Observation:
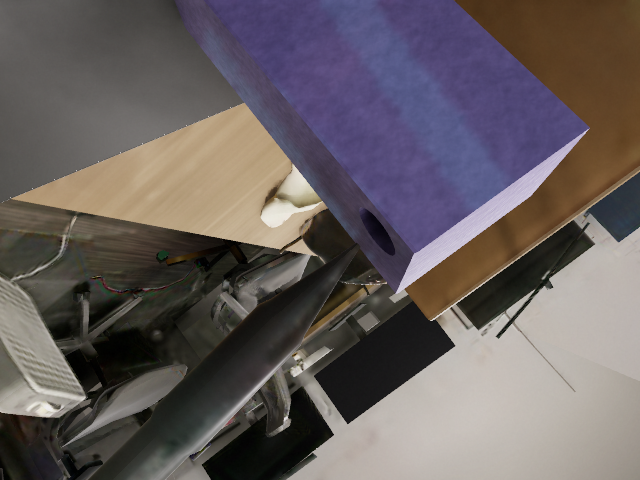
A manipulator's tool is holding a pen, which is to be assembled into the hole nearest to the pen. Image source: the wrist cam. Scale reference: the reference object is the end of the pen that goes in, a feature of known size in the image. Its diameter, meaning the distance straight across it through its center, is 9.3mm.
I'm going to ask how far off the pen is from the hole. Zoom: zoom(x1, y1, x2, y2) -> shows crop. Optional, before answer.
zoom(200, 160, 420, 380)
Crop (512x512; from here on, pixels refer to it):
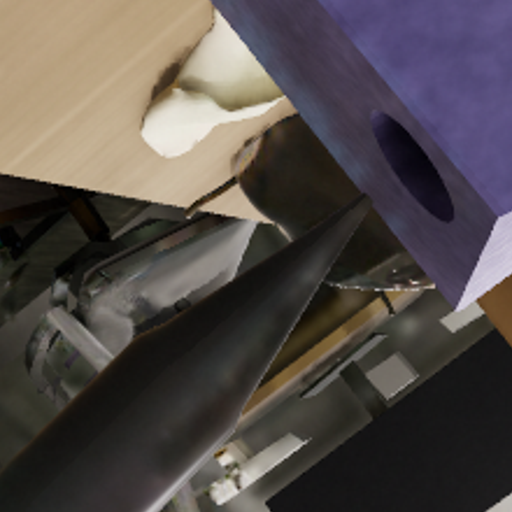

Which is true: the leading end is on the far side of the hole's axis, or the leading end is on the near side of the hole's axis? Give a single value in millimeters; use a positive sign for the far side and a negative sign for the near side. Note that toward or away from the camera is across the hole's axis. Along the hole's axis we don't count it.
5.9

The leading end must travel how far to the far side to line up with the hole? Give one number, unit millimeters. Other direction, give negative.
-5.9

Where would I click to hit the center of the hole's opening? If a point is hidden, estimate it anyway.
(411, 166)

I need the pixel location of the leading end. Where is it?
(368, 197)

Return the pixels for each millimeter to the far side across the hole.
3.5

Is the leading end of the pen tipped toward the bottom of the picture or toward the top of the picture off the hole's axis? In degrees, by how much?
10° up

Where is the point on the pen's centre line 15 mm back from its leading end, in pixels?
(238, 329)

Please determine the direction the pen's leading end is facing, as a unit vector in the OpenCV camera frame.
[0.70, -0.70, 0.15]

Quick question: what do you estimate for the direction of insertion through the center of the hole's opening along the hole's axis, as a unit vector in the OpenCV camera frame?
[0.81, -0.56, 0.17]

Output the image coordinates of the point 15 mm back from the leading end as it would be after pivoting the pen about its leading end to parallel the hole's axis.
(217, 303)

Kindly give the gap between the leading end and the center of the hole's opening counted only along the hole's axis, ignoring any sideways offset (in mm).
2.8

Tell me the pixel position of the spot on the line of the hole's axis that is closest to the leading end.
(382, 187)

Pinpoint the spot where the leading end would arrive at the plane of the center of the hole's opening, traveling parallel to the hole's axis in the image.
(395, 178)

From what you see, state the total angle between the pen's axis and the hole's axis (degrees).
10
